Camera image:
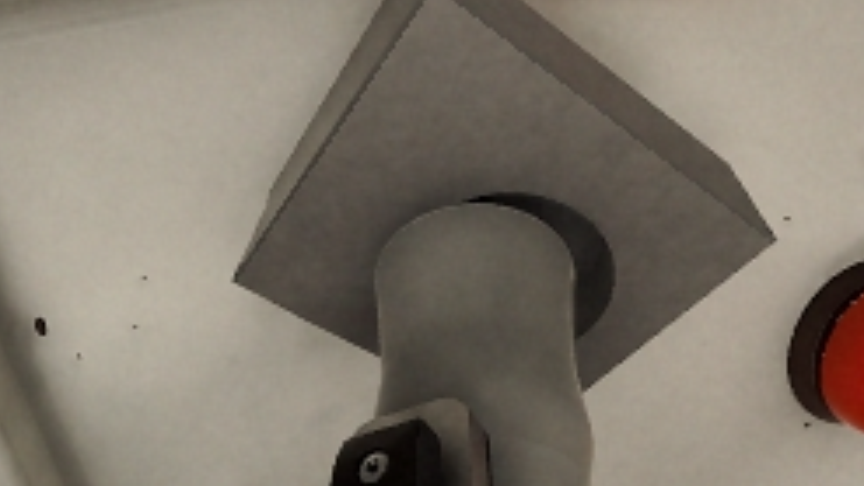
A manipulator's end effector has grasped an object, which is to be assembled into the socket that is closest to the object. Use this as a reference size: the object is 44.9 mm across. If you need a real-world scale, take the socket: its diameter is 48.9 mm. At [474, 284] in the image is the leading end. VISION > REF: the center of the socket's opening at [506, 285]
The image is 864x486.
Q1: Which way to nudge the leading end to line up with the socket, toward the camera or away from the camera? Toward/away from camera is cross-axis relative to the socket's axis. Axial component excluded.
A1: away

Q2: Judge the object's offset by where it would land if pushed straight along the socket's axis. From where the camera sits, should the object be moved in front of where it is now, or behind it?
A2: behind

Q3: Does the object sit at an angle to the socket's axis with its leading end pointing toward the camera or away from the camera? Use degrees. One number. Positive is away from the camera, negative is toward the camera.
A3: -4

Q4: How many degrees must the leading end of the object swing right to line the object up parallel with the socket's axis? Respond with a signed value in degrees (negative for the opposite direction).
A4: 1

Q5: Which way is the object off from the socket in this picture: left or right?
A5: left

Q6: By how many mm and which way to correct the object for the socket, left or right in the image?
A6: 7 mm right

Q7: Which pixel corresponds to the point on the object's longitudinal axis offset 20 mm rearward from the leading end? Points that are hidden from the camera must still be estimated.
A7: [476, 351]

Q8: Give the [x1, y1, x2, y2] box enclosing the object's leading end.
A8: [375, 203, 574, 351]

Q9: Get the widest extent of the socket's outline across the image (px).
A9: 215

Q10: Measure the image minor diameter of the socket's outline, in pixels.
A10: 167

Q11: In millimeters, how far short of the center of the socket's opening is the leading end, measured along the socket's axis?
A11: 2 mm

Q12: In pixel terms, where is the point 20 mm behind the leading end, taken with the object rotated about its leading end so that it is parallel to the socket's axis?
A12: [474, 346]

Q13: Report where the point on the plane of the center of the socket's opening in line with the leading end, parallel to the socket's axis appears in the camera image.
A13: [474, 278]

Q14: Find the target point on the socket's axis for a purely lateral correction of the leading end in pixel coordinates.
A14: [506, 291]

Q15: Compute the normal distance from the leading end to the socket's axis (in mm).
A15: 8
